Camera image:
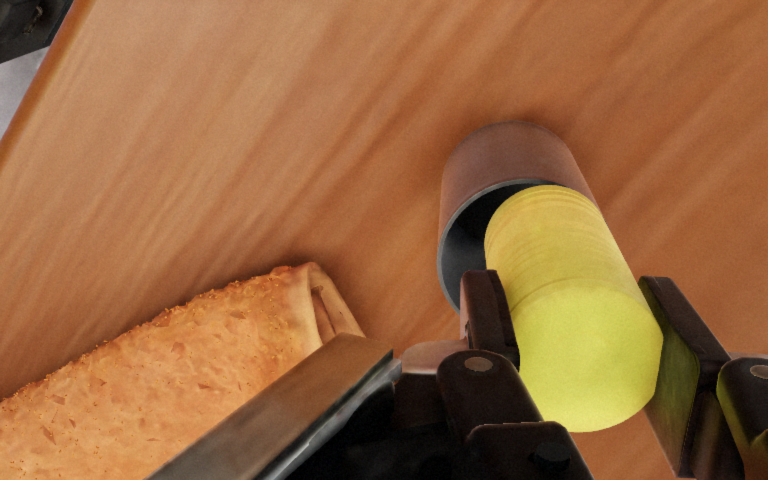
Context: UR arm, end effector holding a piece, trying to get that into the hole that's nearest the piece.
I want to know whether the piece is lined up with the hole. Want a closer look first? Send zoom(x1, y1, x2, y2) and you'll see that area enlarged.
zoom(310, 90, 690, 470)
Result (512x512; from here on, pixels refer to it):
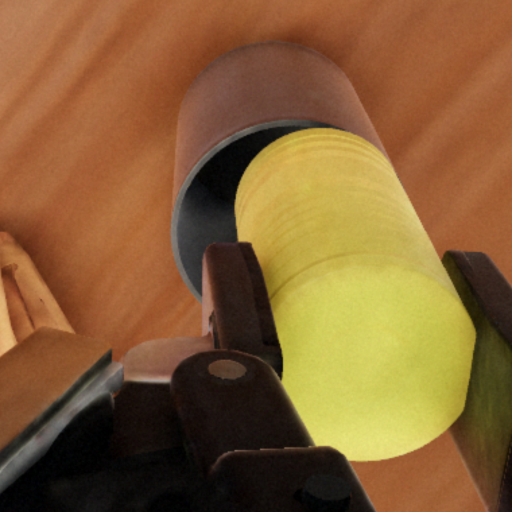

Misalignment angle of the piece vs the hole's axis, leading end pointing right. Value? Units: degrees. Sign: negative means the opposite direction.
-1

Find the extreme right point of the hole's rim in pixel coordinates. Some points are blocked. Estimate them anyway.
(403, 207)

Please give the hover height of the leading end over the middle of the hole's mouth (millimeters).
1.6

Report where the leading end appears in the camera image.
(317, 205)

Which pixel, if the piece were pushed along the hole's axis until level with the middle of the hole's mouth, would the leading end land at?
(316, 202)

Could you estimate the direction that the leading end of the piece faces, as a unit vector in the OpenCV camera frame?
[0.07, -0.36, 0.93]

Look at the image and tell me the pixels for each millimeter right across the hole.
5.5

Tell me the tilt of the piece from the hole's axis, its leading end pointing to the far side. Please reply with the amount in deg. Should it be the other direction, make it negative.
1

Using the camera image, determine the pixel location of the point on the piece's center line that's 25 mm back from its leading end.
(334, 261)

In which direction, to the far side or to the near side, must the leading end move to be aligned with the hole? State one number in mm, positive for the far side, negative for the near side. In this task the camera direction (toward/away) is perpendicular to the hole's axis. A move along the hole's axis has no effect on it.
4.8

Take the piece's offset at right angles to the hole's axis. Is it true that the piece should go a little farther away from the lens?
Yes

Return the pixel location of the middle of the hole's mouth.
(289, 233)

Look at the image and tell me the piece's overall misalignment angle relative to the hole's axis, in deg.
1
